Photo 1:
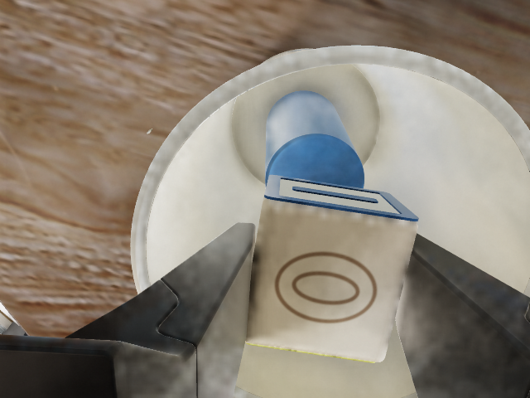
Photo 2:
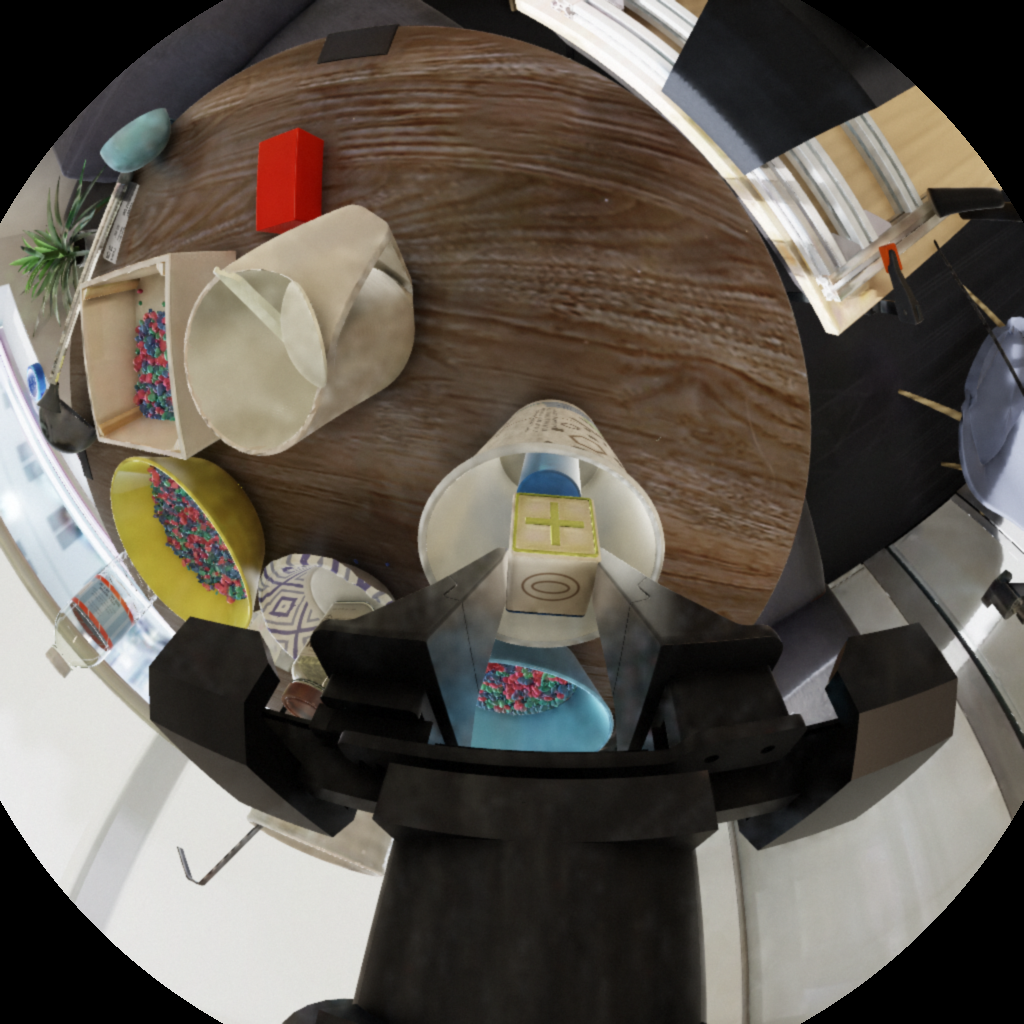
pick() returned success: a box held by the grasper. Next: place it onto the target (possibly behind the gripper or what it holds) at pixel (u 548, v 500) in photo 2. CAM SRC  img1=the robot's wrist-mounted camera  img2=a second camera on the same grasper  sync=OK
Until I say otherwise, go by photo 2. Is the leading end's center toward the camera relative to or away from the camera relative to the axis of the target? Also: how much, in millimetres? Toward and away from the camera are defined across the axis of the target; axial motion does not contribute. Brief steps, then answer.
Photo 2: leading end at (549, 525), target at (548, 500)
Photo 1: leading end at (316, 242), target at (314, 183)
Let g be the gap along the axis, d the offset away from photo 2's camera, and s the offset to the right in photo 2
s ≈ 1.1 mm
In photo 2 it looks 9.2 mm out along the axis: 0.47 g + 0.88 d - 0.01 s = 9.2
In photo 1 it looks 14.4 mm out along the axis: 0.38 g - 0.86 d - 0.33 s = 14.4
Solving: g = 28.3 mm, d = -4.7 mm
Answer: Toward, 4.7 mm
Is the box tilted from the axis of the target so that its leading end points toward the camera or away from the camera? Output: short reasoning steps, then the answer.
If it were straight, the box would be seen about 32° from end-on
It's seen about 41° from end-on
Its rear end leans 41 - 32 = 9° away from the camera, so its leading end points toward the camera
Answer: Toward
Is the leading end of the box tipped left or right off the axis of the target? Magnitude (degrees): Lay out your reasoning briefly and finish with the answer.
Leading end at (549, 525)
20 mm back along its center line: (548, 563)
If it were straight, that would be at (547, 555)
The difference has a component of 2.0 px right
At about 2.92 px/mm, that's 2.0 / 2.92 = 0.7 mm
Its rear end leans asin(0.7 / 20) = 2° that way, so its leading end points left
Answer: Left, 2°
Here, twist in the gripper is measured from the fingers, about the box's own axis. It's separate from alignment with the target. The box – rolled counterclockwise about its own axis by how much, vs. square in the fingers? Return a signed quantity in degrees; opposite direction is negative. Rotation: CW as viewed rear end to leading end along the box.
-7
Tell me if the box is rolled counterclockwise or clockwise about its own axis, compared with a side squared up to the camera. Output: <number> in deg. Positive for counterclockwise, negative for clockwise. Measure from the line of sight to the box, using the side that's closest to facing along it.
-5
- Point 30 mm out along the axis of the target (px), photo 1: (325, 230)
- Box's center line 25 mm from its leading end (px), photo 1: (326, 284)
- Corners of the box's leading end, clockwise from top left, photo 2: (513, 489), (594, 496), (580, 556), (509, 550)
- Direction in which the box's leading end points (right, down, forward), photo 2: [0.08, -0.63, 0.77]
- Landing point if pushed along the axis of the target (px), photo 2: (552, 491)
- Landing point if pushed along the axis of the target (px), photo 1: (308, 197)
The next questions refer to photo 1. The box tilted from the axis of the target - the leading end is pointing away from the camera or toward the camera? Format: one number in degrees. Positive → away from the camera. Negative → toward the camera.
10
